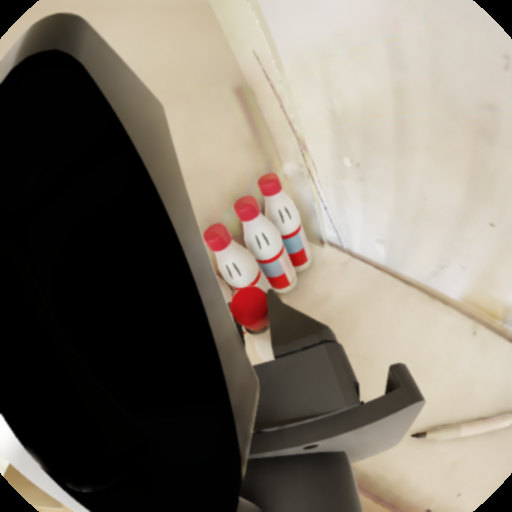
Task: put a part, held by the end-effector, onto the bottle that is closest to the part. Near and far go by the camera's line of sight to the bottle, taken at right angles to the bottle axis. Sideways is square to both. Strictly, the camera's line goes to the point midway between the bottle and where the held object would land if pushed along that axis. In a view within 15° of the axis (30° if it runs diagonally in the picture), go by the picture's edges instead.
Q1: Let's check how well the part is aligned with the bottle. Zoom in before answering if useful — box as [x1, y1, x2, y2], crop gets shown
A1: [210, 270, 310, 370]
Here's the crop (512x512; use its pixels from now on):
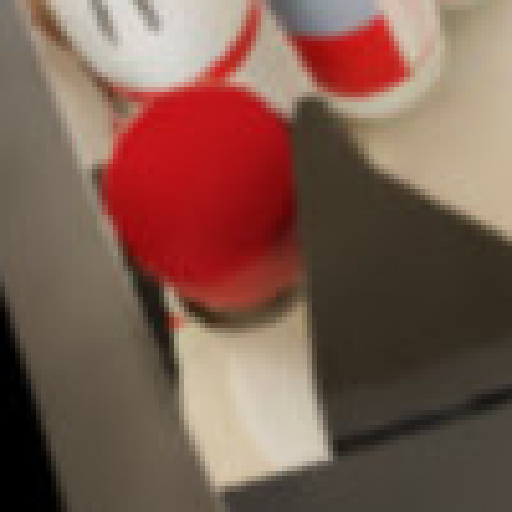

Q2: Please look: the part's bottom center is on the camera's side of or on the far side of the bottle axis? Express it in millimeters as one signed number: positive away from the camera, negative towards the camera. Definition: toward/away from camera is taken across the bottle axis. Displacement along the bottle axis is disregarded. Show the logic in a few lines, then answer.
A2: Bottom at (232, 208), bottle at (246, 250)
Gap along the axis ≈ 2.8 mm
Pushed straight on, it lands at (240, 218)
Its miss has a component of 28.5 px away from the camera
Scale that way ≈ 6.8 px/mm
Offset = 28.5 / 6.8 = 4.2 mm
So: 4.2

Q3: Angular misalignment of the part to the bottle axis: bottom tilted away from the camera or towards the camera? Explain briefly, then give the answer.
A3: Bottom at (232, 208)
10 mm back along its center line: (208, 186)
If it were straight, that would be at (202, 173)
The difference has a component of 12.7 px towards the camera
At about 7.03 px/mm, that's 12.7 / 7.03 = 1.8 mm
Its rear end leans asin(1.8 / 10) = 10° that way, so its bottom points away from the camera
So: away
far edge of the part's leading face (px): (172, 141)
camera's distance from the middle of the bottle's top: 14.8 cm
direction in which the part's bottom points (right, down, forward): [0.28, 0.47, 0.84]
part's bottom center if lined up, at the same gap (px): (238, 242)
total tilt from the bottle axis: 11 degrees
